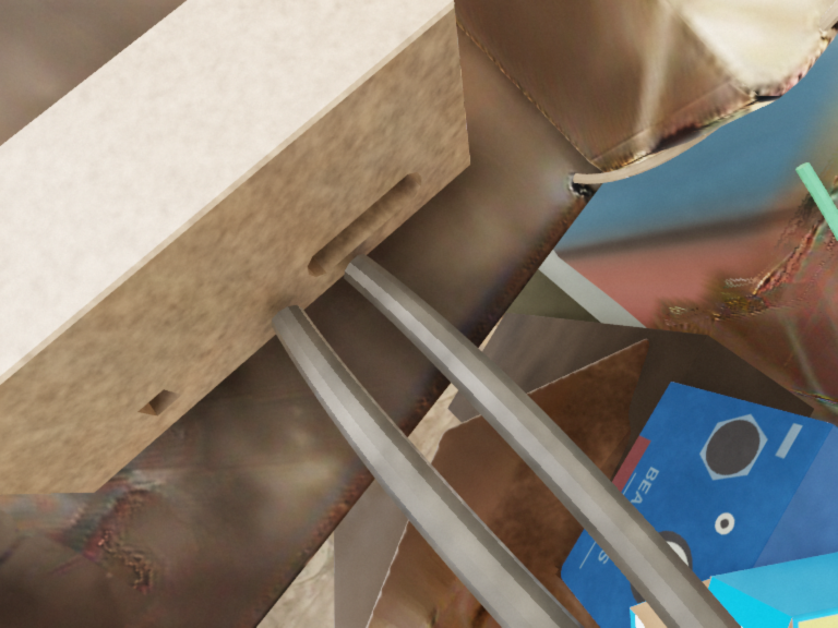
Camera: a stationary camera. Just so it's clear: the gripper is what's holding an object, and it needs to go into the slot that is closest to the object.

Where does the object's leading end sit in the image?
(320, 290)
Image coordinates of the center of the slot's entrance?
(366, 225)
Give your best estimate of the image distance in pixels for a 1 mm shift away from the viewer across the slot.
2.4
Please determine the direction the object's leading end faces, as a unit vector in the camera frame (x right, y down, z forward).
[-0.65, -0.67, 0.36]
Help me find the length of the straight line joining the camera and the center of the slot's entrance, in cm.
11.4 cm
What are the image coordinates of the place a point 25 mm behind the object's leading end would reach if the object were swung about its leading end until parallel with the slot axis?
(396, 375)
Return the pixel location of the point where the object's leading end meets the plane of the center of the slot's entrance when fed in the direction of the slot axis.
(313, 282)
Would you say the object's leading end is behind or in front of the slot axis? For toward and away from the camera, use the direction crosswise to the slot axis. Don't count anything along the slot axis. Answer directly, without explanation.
Behind
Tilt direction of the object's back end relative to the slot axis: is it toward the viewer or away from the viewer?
Toward
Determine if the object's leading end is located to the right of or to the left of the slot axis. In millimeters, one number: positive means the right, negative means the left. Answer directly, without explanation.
-16.3
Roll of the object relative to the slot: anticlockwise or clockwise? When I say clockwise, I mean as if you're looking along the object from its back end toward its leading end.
Clockwise
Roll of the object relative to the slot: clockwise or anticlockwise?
Clockwise
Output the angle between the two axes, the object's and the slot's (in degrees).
2.6
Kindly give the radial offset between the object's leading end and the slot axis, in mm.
16.6
